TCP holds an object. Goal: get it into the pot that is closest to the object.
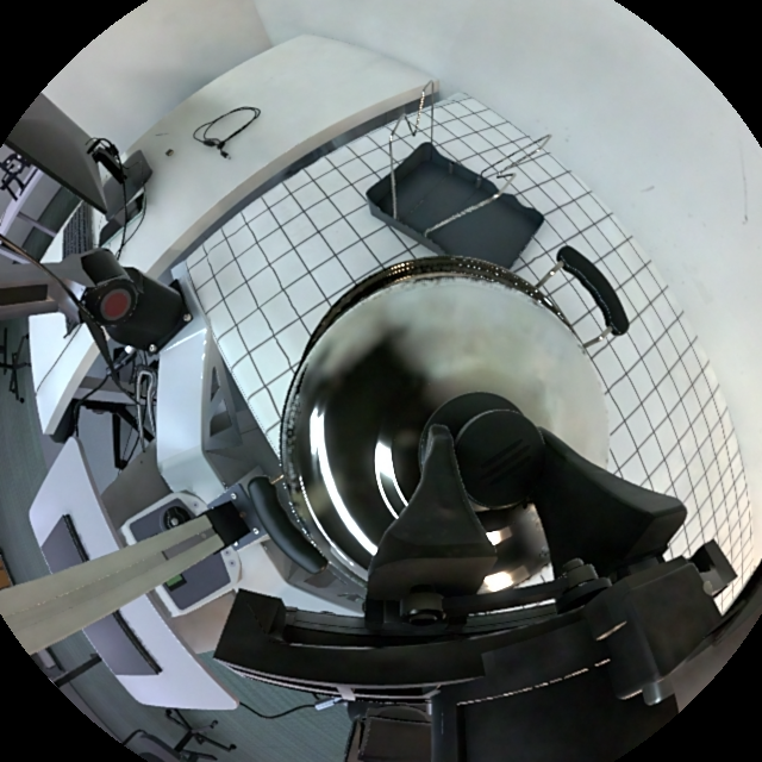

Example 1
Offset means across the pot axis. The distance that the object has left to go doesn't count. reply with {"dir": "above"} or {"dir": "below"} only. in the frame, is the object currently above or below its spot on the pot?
{"dir": "below"}

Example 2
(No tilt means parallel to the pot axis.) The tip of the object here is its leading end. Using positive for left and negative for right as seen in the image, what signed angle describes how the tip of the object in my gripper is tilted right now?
4°
